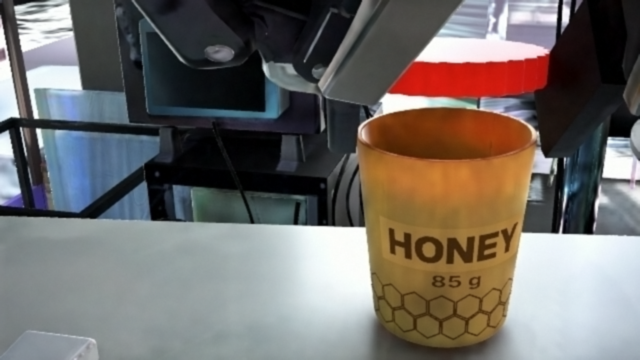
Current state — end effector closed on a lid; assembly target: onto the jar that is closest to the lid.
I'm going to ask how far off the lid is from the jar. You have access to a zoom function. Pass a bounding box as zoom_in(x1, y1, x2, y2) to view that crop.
zoom_in(300, 0, 640, 340)
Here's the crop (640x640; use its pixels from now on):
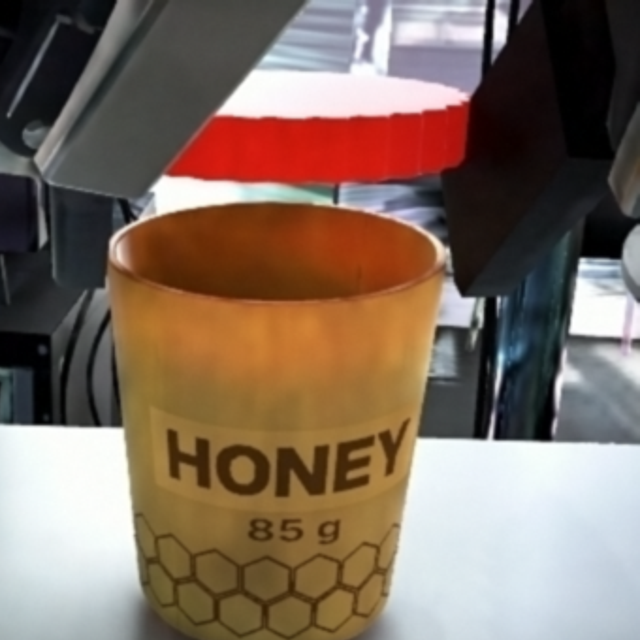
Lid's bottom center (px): [270, 149]
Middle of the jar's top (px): [272, 245]
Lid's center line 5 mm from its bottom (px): [272, 111]
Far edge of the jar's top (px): [273, 198]
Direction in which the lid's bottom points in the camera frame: [0.01, 0.95, 0.31]
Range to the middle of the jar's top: 17.9 cm
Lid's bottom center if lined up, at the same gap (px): [275, 155]
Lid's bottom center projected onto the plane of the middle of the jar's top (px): [267, 236]
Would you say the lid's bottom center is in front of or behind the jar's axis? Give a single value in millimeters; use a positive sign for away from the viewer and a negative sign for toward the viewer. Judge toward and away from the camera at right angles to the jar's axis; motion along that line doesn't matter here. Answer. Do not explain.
3.6
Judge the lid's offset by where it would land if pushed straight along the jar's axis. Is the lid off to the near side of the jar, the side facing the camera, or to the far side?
far
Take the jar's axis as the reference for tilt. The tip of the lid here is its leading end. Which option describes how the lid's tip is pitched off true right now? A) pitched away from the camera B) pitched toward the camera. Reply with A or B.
B
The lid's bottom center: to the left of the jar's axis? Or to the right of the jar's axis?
Left
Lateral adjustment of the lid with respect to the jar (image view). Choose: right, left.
Right
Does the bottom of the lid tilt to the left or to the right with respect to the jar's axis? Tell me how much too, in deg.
Left, 0.6 deg
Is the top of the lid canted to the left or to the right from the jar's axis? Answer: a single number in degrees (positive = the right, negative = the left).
0.6
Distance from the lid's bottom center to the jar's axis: 3.6 mm
